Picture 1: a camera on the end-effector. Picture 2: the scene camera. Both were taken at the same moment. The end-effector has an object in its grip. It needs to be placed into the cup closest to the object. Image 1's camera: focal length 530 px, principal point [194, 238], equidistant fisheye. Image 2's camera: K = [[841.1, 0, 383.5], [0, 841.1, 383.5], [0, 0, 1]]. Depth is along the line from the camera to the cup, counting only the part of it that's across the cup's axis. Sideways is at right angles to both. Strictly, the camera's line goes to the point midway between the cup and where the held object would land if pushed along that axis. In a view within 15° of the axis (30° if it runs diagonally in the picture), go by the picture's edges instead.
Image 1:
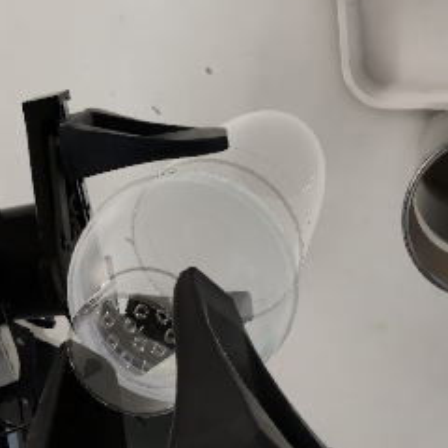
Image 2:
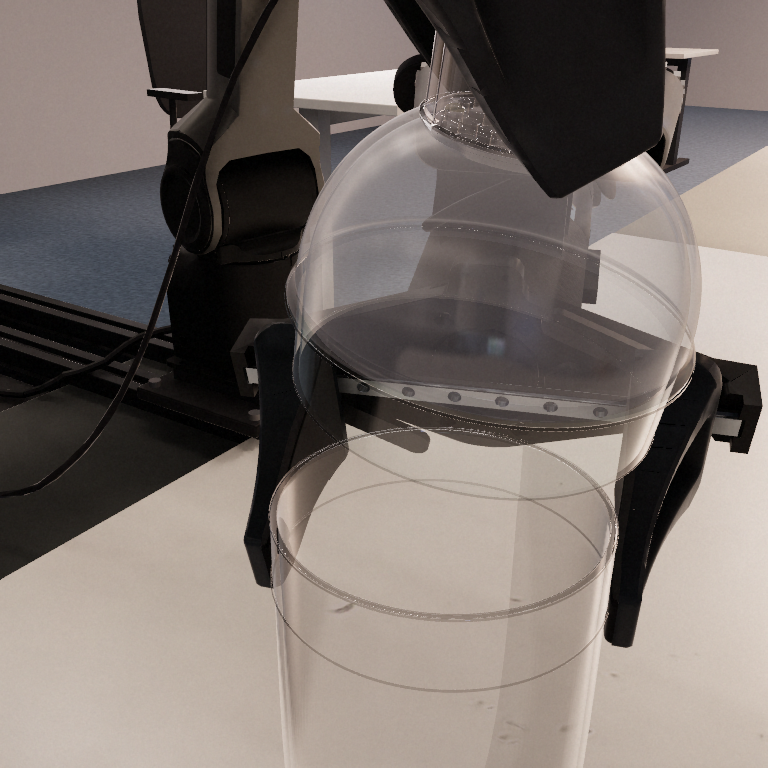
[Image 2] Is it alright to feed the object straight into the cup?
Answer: No. Swing the object's tail end 8° to the left and 8° further from the camera, pivoting on its leading end. Shift the object 6 mm to the left and 6 mm further from the camera. Then push it straight in.
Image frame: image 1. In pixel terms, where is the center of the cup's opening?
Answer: [213, 245]
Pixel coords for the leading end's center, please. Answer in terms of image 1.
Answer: [194, 269]
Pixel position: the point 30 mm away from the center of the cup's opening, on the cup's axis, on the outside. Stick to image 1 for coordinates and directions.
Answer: [192, 275]
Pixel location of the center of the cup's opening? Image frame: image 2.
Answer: [441, 505]
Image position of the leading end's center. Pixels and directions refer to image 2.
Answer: [473, 380]
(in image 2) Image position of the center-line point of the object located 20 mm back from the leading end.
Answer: [490, 301]
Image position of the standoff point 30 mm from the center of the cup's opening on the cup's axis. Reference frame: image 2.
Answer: [446, 396]
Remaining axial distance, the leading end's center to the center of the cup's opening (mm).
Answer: 37 mm
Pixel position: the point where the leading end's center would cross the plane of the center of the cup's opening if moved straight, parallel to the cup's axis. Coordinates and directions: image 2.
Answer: [465, 519]
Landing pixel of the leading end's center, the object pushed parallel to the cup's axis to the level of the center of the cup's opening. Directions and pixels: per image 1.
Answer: [220, 232]
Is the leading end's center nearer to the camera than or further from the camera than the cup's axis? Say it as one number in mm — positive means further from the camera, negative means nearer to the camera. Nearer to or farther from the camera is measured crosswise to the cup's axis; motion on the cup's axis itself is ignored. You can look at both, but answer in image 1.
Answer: -8
